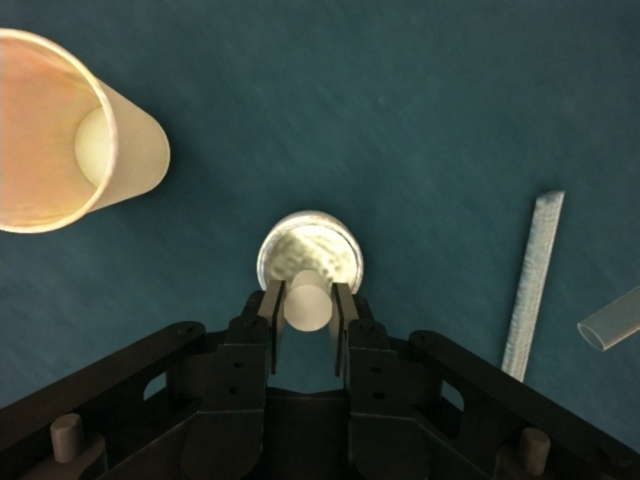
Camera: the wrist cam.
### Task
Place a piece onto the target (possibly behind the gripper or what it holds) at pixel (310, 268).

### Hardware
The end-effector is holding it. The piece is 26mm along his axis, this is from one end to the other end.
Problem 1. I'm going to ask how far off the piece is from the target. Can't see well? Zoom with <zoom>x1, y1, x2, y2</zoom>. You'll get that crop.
<zoom>200, 180, 370, 350</zoom>
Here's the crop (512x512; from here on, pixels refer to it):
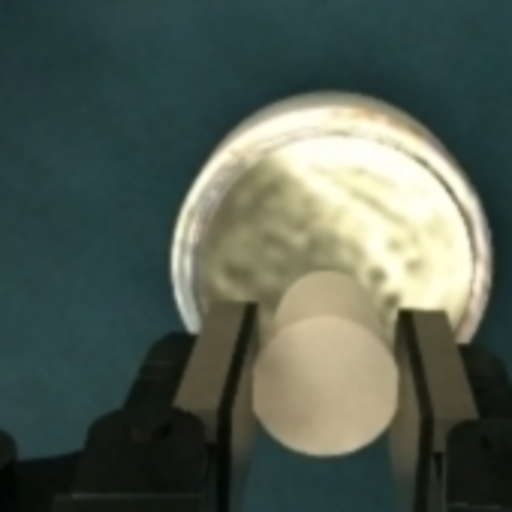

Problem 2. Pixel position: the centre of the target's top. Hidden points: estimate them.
(333, 266)

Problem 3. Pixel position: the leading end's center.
(327, 313)

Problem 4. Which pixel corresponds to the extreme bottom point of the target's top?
(333, 405)

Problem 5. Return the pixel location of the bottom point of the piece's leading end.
(327, 357)

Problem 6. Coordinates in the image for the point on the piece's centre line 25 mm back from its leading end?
(325, 386)

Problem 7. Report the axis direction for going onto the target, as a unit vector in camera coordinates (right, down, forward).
[-0.04, -0.16, 0.99]

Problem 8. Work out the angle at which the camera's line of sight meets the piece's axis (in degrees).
23°

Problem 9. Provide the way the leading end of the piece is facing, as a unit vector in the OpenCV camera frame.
[-0.02, -0.28, 0.96]

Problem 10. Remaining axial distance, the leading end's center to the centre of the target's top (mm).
Unclear from nearly end-on: about 28 to 50 mm. A look from the side would settle it.

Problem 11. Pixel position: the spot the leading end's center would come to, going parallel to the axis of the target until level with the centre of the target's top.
(325, 265)

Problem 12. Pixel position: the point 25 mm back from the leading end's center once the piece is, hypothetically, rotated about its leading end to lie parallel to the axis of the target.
(329, 365)

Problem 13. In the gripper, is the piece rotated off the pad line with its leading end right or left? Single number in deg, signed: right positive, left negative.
0

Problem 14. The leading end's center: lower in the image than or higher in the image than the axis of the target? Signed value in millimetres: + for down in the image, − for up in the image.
-0.2

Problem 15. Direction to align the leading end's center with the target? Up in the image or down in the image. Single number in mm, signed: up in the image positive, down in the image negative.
-0.2

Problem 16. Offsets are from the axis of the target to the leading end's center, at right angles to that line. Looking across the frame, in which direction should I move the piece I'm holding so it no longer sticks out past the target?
To the right.

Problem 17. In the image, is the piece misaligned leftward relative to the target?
Yes

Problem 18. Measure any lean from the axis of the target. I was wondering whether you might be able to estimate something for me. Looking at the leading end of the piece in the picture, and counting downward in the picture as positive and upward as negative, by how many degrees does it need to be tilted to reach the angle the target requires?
+7°

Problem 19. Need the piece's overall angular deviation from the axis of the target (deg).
7°
